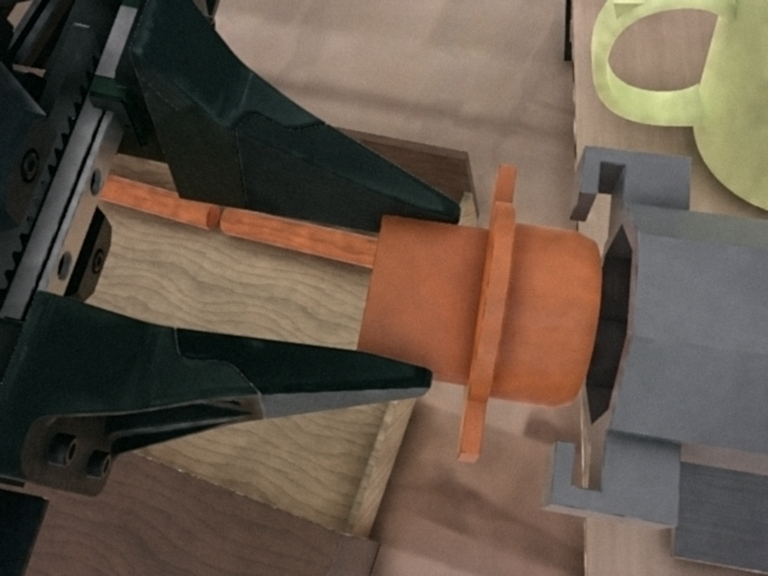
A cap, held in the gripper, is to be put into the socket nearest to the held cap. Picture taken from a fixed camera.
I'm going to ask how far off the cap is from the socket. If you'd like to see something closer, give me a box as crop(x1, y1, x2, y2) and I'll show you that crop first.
crop(300, 90, 740, 530)
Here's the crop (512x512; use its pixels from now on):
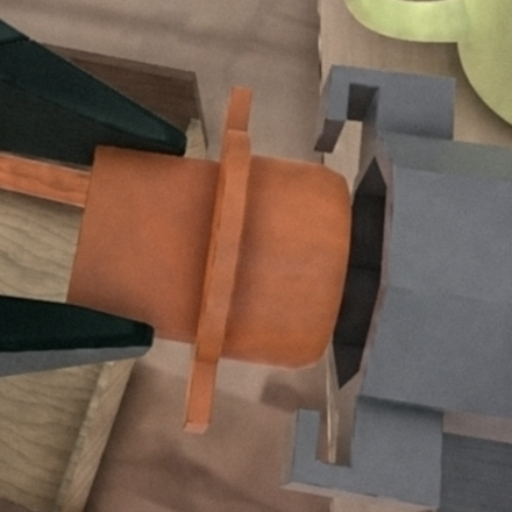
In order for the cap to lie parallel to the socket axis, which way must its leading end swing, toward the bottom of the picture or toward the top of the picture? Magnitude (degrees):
up, 0.5 degrees
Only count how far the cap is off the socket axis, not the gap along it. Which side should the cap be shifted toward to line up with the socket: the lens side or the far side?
the lens side
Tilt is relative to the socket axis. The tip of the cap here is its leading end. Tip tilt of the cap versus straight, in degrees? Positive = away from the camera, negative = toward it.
+2.3°
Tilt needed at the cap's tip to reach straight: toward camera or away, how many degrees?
Toward, 2.3°
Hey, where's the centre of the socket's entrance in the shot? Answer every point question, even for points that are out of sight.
[356, 273]
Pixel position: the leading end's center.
[326, 270]
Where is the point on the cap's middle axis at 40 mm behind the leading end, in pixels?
[112, 237]
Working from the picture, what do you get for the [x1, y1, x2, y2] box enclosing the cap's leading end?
[304, 172, 352, 369]
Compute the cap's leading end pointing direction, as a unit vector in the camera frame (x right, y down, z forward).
[0.98, 0.15, -0.09]
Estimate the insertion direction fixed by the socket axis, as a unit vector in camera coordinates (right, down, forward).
[0.98, 0.14, -0.13]
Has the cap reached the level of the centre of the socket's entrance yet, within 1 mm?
no
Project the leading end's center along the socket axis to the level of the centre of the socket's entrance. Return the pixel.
[354, 274]
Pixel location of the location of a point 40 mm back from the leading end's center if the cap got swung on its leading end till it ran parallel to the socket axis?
[113, 239]
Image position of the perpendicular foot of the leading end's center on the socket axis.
[328, 269]
